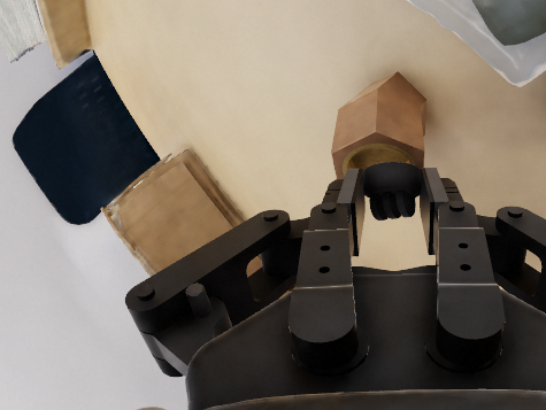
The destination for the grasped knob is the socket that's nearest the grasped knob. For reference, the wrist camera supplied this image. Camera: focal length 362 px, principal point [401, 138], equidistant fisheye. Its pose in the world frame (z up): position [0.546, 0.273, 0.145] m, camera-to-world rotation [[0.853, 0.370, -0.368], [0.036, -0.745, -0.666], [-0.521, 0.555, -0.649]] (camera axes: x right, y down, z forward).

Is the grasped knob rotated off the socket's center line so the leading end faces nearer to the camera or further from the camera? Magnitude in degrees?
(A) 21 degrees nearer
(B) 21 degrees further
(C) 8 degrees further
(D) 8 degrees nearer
A
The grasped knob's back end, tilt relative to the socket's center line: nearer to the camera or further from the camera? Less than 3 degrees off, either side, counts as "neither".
Further
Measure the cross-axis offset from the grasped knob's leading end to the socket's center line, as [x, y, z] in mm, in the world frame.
[-5.2, -8.0, 3.4]
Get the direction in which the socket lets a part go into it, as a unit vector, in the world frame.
[-0.54, 0.00, -0.84]
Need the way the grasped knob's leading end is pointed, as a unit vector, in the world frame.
[-0.51, 0.37, -0.78]
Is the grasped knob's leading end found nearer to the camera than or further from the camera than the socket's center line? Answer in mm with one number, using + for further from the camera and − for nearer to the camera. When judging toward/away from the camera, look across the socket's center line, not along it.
-8.0
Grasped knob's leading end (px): [392, 173]
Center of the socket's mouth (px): [379, 170]
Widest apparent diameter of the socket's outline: 64 px
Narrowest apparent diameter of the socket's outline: 44 px
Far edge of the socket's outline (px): [379, 191]
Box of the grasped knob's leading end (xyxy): [362, 161, 422, 183]
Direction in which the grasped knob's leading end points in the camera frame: [-0.02, -0.89, 0.45]
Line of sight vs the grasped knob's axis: 69 degrees
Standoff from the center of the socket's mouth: 9.0 mm
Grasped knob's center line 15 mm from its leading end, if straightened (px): [392, 199]
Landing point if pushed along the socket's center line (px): [392, 158]
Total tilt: 21 degrees
